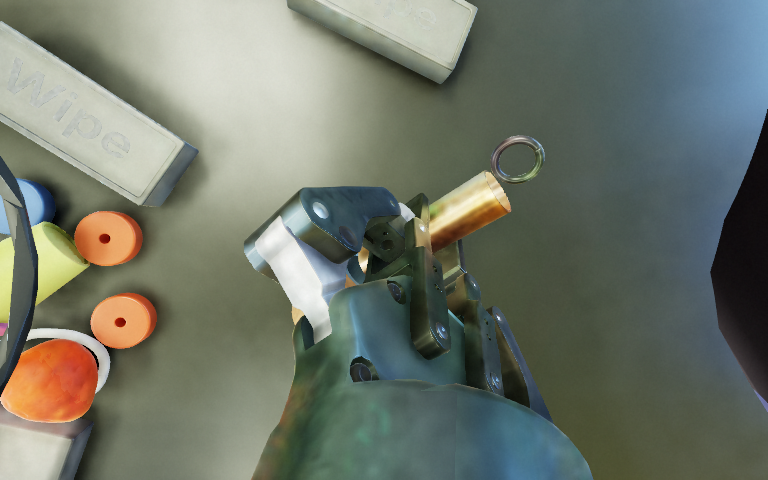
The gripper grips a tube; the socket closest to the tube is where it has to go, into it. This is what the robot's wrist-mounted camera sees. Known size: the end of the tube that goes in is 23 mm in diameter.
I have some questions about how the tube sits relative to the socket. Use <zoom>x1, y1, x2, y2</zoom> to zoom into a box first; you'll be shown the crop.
<zoom>290, 60, 540, 310</zoom>
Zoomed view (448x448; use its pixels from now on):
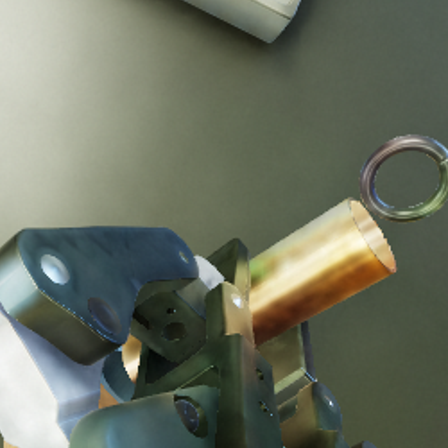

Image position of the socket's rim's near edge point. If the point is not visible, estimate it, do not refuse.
(124,402)

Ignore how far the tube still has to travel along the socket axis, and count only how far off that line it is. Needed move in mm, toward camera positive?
4 mm

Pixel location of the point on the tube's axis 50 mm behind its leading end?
(270,294)

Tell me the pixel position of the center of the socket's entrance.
(139,382)

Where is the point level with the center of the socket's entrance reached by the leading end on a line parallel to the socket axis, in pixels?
(141,374)

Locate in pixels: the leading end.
(147,366)

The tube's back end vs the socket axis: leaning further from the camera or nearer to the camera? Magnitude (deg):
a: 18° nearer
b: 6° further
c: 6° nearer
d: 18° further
c

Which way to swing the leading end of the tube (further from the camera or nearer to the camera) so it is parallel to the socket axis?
nearer

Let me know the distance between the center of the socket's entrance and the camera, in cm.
20.7 cm

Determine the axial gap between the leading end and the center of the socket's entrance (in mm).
4 mm

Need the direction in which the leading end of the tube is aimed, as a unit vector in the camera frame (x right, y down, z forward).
[-0.73, 0.45, 0.52]

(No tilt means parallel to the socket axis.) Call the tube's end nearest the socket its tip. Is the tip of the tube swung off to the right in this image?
No.

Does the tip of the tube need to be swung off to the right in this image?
Yes.

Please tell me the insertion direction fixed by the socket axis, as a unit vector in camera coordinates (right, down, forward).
[-0.53, 0.72, 0.45]

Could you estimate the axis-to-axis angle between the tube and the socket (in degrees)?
20°

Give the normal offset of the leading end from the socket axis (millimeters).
4 mm
